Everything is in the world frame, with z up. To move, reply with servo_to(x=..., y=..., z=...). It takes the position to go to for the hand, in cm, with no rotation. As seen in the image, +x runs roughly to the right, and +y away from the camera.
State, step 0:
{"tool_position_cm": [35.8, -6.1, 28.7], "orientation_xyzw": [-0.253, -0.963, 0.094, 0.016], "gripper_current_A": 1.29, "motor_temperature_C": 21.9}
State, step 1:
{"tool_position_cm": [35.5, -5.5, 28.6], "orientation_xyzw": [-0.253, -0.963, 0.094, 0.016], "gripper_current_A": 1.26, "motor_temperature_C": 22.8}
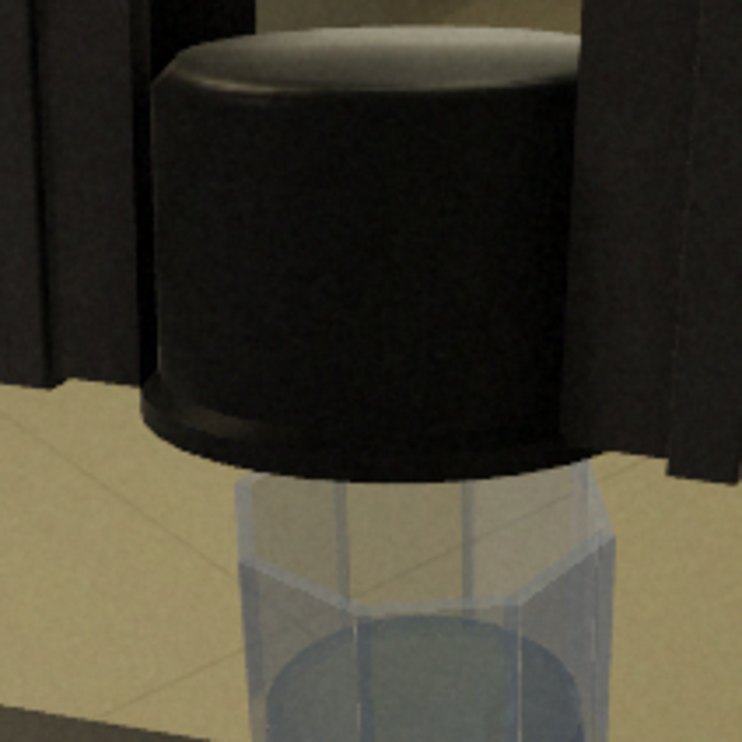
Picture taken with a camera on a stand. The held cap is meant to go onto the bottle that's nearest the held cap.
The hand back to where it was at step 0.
servo_to(x=35.8, y=-6.1, z=28.7)

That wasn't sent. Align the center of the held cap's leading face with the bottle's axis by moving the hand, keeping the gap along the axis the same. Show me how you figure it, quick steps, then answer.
Now at [35.5, -5.5, 28.6]
Move by [0.2, 0.3, 0.0]
x: 35.5 + 0.2 = 35.7
y: -5.5 + 0.3 = -5.2
z: 28.6 + 0.0 = 28.6
Answer: servo_to(x=35.7, y=-5.2, z=28.6)
